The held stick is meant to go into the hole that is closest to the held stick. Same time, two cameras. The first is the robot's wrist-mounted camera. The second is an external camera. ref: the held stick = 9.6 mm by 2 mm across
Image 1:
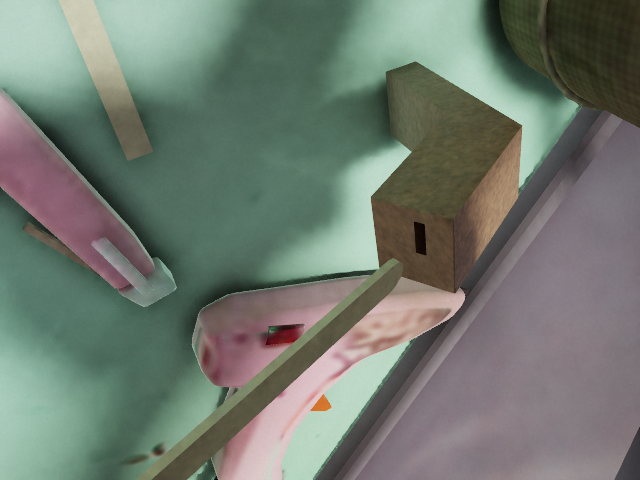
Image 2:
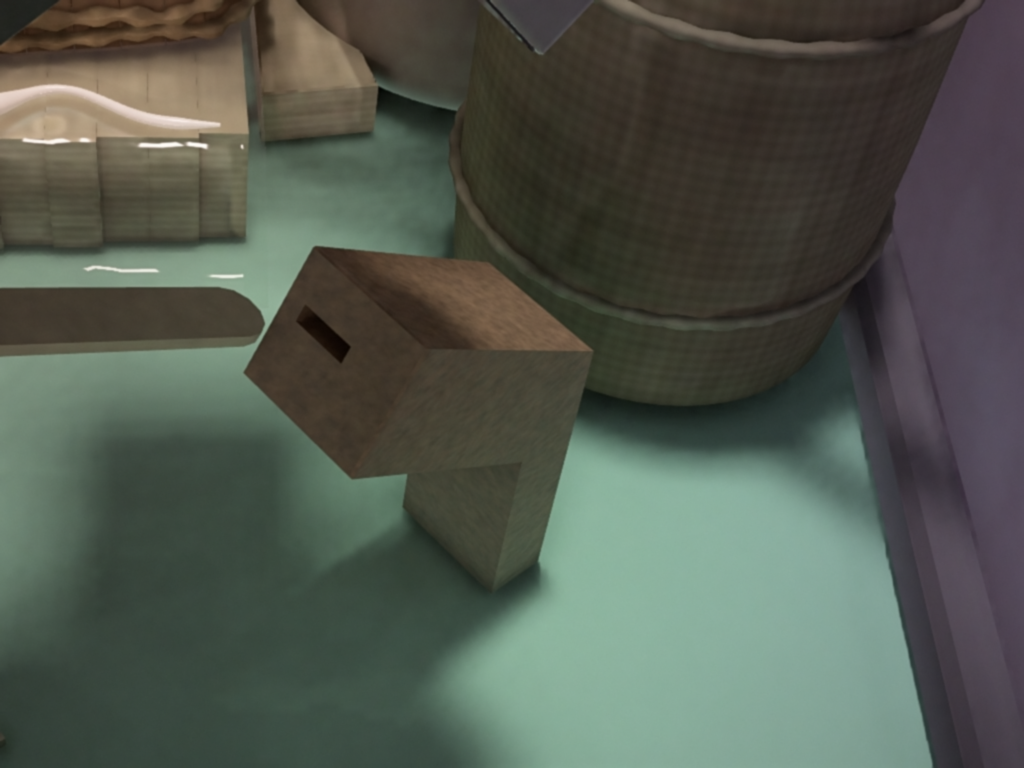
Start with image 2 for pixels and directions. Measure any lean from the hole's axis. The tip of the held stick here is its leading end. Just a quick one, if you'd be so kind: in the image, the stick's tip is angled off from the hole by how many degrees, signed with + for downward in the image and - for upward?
-3°
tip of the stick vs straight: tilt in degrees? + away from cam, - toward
-8°
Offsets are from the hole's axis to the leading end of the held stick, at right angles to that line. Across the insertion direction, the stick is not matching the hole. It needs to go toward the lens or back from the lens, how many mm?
Toward the lens, 0.7 mm.
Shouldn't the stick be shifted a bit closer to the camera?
Yes
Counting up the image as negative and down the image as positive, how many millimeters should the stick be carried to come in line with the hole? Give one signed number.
+2.3 mm
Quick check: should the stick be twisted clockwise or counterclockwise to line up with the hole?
counterclockwise
